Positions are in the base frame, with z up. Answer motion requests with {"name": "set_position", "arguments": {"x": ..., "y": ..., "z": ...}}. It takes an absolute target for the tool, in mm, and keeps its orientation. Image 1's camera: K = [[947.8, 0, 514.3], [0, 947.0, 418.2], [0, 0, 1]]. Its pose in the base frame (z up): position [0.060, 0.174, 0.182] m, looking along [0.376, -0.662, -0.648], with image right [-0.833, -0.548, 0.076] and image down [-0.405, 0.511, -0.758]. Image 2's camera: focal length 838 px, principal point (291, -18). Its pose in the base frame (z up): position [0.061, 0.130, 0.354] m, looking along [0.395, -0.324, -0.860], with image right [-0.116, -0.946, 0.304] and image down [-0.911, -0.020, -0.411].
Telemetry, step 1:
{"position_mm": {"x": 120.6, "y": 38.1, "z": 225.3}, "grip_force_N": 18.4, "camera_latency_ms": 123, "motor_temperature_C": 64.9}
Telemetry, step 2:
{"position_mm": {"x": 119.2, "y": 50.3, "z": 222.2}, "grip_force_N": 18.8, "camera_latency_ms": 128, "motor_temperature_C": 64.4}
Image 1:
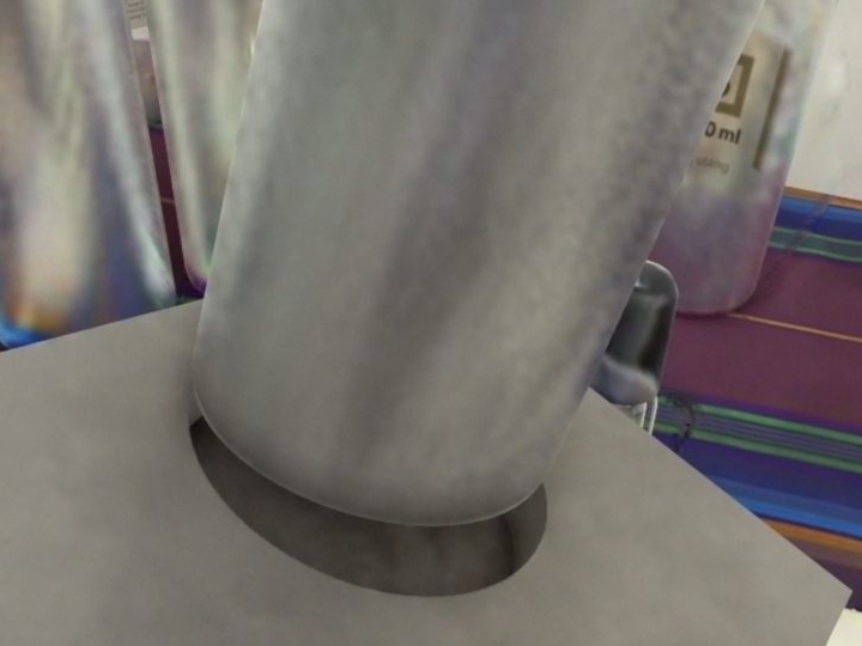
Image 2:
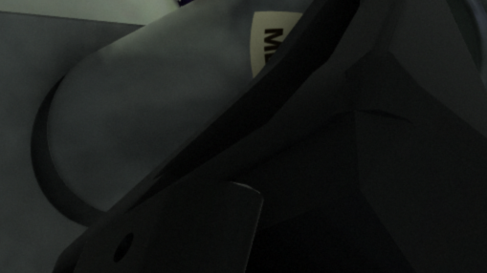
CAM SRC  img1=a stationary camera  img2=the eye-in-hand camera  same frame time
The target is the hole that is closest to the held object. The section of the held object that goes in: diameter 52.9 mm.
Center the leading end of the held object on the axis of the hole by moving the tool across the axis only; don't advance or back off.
{"name": "set_position", "arguments": {"x": 115.4, "y": 52.7, "z": 221.8}}

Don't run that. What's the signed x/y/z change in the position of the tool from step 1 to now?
{"x": -1.4, "y": 12.2, "z": -3.1}

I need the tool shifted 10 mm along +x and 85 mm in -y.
{"name": "set_position", "arguments": {"x": 129.2, "y": -34.7, "z": 222.2}}
